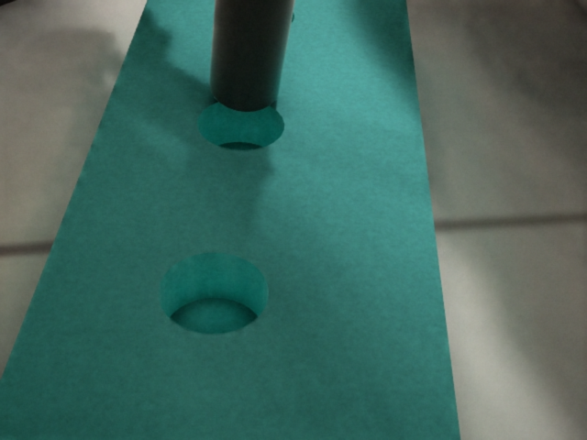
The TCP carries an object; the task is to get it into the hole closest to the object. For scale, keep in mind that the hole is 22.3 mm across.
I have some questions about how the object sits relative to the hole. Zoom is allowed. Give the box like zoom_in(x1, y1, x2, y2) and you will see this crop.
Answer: zoom_in(80, 0, 330, 250)
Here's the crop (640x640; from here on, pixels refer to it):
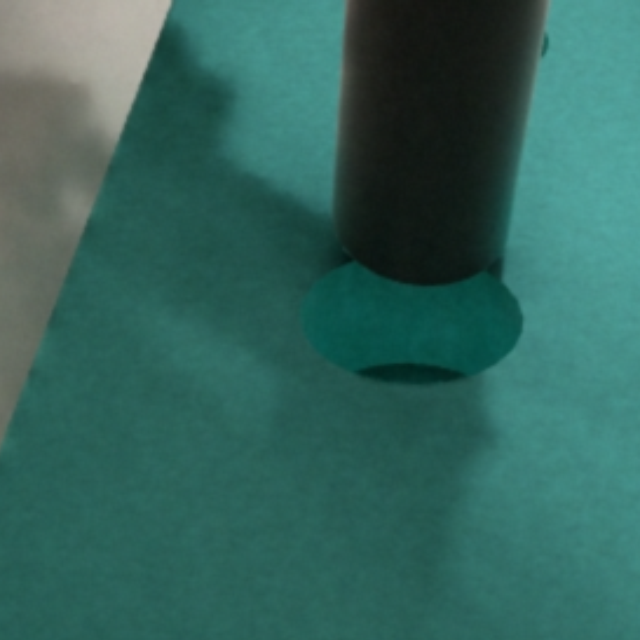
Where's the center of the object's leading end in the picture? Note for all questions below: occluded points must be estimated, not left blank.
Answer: (420, 219)
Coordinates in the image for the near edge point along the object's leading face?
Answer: (417, 287)
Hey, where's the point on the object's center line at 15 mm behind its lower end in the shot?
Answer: (433, 114)
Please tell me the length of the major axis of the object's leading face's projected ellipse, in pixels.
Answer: 180
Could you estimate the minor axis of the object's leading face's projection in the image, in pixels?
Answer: 132
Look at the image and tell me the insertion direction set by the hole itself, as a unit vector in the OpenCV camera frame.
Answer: [-0.06, 0.74, 0.67]
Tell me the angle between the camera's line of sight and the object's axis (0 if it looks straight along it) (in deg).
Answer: 43
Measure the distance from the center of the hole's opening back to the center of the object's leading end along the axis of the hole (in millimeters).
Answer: 2.7
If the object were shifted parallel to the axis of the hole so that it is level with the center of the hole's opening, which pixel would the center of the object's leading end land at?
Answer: (420, 240)
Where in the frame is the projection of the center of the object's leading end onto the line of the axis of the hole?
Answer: (412, 294)
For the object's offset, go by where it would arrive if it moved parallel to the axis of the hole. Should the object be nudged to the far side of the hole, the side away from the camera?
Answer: No
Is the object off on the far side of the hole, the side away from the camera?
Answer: Yes
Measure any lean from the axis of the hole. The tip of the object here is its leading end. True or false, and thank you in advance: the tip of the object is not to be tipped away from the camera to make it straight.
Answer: True
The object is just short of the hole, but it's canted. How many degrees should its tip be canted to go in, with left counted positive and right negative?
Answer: -4°
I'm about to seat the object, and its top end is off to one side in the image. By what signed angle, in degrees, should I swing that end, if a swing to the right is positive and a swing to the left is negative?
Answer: -4°
